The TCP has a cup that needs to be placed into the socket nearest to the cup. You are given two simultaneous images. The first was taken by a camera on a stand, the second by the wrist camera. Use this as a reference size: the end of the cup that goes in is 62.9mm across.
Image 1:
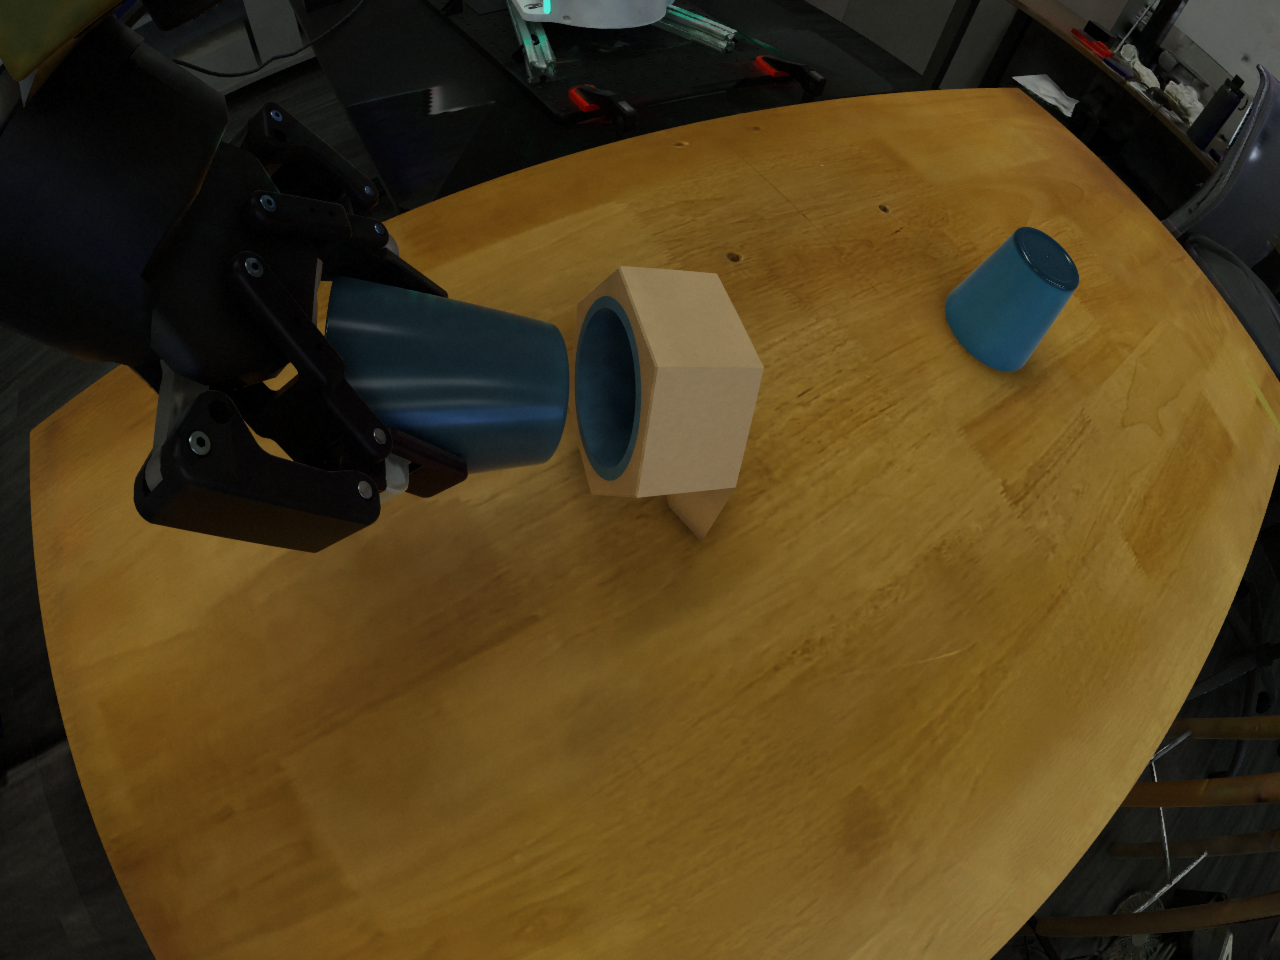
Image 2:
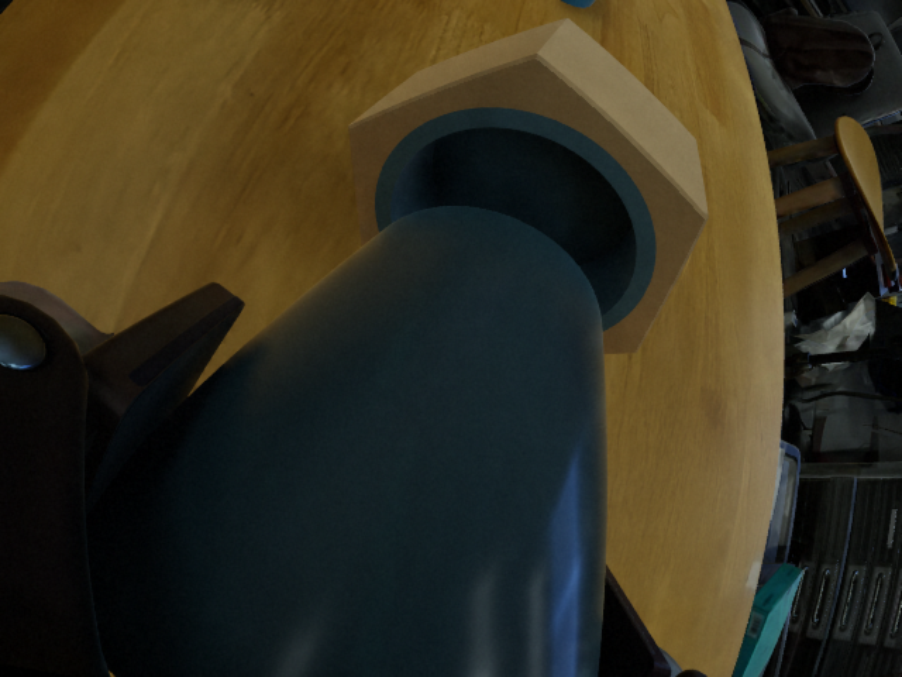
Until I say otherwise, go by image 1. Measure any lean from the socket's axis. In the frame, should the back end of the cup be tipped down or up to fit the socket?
down
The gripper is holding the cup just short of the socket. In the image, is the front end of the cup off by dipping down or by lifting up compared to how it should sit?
down
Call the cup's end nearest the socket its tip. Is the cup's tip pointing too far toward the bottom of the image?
Yes
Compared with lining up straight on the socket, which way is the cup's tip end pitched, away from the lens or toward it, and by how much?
Away from the lens, 3°
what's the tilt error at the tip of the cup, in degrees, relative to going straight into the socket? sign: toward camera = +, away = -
-3°
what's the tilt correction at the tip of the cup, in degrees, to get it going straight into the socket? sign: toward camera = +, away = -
+3°
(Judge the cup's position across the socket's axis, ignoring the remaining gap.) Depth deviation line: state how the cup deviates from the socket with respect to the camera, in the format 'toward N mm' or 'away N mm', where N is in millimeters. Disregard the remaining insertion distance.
away 0.8 mm
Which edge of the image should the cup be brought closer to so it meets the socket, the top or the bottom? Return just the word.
top
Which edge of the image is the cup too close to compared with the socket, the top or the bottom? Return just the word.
bottom
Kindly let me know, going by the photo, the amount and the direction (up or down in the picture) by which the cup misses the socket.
Down, 1.2 mm
